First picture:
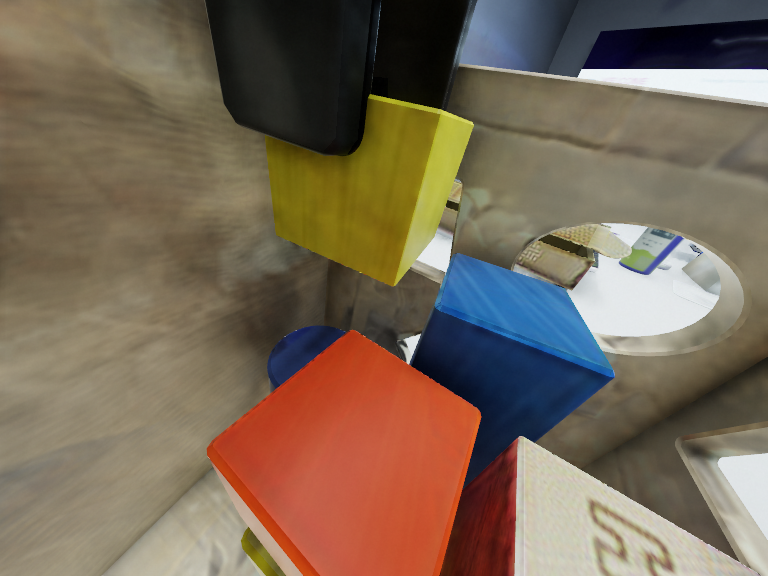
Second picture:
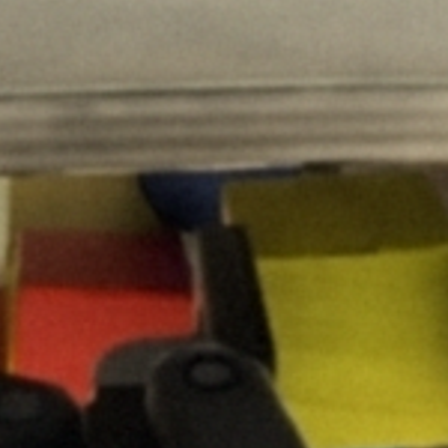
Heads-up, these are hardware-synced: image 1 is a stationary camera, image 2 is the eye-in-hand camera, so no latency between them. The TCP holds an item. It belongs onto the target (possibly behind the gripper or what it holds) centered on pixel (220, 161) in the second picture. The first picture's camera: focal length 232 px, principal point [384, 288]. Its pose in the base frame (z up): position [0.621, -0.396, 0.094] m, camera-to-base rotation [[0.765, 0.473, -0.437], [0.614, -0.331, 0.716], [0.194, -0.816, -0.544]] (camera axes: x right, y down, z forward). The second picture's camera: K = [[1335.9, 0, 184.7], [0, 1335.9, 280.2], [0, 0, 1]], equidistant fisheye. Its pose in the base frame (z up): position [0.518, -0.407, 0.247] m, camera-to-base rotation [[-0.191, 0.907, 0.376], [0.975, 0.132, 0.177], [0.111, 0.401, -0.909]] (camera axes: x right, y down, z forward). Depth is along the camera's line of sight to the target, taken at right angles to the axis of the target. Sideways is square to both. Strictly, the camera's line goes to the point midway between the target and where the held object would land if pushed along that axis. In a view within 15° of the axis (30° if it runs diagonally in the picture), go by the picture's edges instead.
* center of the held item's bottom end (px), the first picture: [364, 237]
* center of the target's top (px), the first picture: [318, 355]
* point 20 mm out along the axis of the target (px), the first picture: [321, 306]
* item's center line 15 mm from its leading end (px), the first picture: [374, 173]
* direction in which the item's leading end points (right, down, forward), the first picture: [-0.18, 0.78, 0.60]
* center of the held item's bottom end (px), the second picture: [324, 268]
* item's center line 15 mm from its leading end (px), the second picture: [339, 313]
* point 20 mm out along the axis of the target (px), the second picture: [237, 202]
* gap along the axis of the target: 38.2 mm
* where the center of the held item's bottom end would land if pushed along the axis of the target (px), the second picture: [278, 180]
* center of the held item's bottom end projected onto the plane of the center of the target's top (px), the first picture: [348, 342]
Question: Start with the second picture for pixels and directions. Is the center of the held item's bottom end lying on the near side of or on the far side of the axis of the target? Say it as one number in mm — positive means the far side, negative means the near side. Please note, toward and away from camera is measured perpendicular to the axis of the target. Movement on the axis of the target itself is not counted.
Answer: 7.9
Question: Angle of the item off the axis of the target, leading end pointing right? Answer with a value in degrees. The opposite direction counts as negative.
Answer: 4
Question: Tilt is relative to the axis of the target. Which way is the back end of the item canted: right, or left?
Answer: It's canted left.
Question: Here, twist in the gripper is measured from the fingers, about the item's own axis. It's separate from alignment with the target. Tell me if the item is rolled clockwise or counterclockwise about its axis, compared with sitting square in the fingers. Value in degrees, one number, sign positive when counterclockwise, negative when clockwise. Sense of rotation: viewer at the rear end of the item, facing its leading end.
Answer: 4
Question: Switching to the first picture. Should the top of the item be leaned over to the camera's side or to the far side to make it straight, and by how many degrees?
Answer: To the far side, 4 degrees.
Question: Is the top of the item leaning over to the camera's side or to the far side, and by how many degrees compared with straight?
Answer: To the camera's side, 4 degrees.
